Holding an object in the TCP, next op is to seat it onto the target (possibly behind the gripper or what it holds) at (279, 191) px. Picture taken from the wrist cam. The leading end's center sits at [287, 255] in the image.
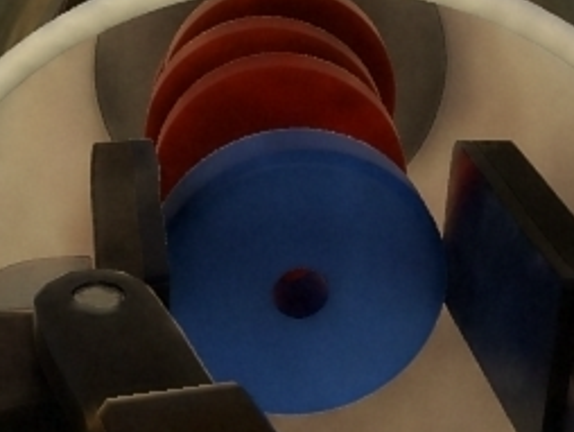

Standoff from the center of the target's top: 22.1 mm
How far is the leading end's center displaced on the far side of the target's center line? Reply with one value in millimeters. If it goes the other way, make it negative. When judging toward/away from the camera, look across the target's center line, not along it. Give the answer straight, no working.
-0.5
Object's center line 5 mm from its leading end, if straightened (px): [289, 273]
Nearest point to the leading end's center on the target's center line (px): [287, 259]
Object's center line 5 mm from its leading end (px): [294, 274]
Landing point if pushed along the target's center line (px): [280, 188]
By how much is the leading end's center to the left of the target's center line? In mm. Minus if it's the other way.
-0.1
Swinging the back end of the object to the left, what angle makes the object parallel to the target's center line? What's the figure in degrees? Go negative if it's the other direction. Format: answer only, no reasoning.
6
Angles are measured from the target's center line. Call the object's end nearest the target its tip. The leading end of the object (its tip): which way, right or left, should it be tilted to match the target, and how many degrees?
Right, 6°
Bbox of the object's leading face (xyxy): [145, 123, 429, 378]
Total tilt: 6°
